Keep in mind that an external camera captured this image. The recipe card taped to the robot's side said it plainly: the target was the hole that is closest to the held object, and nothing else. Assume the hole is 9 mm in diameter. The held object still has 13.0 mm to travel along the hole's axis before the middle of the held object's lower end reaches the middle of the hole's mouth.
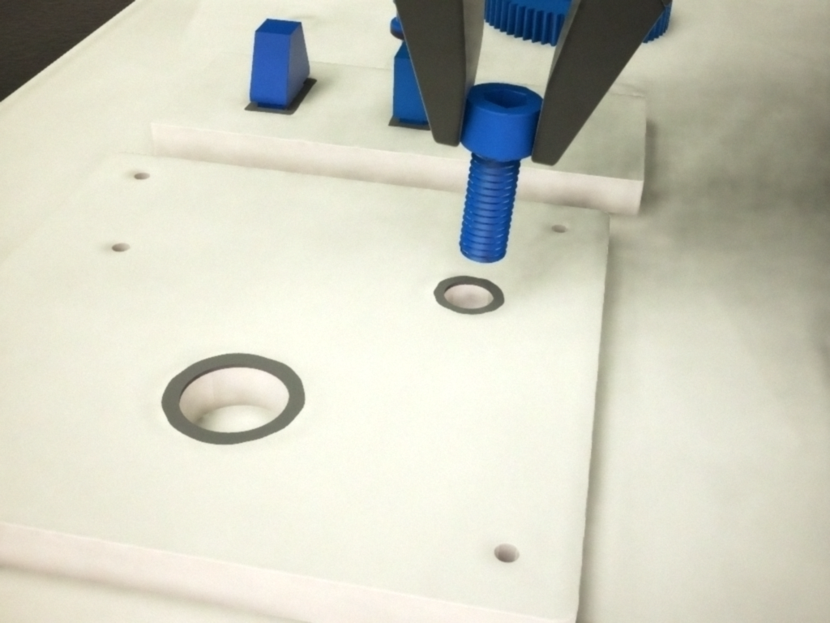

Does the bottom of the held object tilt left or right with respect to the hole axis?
Left
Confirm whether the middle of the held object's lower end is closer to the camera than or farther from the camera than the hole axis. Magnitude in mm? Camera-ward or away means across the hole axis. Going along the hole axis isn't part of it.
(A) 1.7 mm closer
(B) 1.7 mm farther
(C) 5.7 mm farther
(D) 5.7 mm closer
D
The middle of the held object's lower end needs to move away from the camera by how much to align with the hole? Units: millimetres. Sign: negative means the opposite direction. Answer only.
+5.7
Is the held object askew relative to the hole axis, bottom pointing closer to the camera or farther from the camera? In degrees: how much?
0°
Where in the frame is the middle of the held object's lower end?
x=482, y=250
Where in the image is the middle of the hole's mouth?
x=468, y=294
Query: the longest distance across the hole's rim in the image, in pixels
49 px
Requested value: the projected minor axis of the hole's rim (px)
27 px
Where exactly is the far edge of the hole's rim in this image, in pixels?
x=470, y=281
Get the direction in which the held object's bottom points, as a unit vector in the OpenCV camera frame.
[-0.09, 0.82, 0.56]
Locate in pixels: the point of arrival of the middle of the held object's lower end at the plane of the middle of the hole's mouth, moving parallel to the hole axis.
x=477, y=313
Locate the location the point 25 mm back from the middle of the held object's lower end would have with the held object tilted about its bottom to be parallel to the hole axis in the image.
x=493, y=114
